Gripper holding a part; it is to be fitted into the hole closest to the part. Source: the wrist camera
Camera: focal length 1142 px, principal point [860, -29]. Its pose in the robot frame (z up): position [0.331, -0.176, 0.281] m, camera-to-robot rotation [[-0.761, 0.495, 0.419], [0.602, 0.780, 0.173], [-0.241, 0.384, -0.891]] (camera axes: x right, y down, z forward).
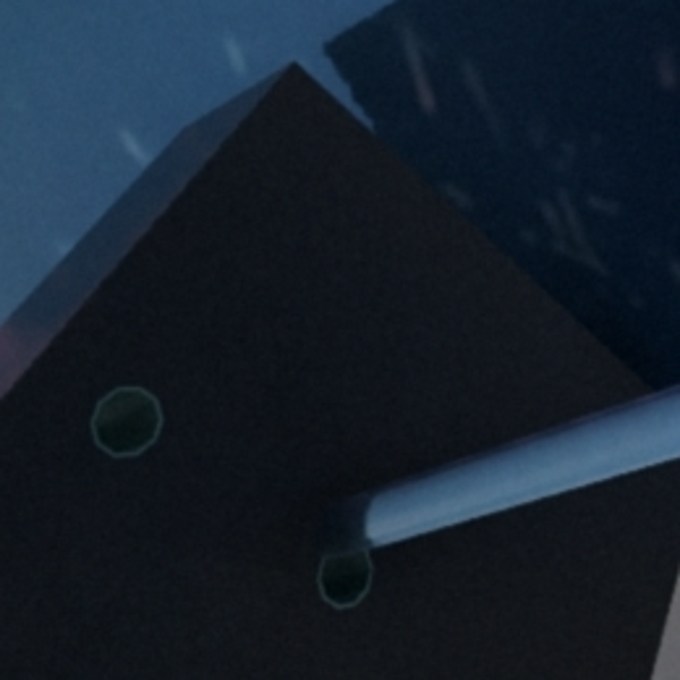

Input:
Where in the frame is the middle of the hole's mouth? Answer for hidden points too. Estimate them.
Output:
[345, 573]
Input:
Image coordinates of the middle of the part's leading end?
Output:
[335, 530]
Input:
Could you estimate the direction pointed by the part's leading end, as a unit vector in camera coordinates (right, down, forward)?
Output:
[-0.78, 0.41, 0.47]
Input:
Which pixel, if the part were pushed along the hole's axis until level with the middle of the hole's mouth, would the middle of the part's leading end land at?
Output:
[323, 534]
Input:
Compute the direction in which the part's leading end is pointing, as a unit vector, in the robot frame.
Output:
[0.99, -0.07, -0.07]
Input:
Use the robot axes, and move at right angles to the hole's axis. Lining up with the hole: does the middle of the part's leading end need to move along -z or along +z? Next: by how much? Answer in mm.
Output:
+z, 1.1 mm
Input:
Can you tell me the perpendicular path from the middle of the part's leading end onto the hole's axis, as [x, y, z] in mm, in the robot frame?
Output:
[0.7, 6.2, 1.1]
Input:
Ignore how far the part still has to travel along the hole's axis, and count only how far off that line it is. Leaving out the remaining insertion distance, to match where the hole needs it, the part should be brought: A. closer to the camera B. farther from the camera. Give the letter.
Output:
B
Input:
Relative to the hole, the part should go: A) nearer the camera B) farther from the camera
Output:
B
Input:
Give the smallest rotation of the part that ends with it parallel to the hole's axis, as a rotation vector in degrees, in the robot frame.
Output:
[0, -4, -2]
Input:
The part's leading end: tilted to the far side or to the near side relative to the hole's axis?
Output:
Far side
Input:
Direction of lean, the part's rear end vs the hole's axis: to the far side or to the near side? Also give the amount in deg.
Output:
Near side, 5°
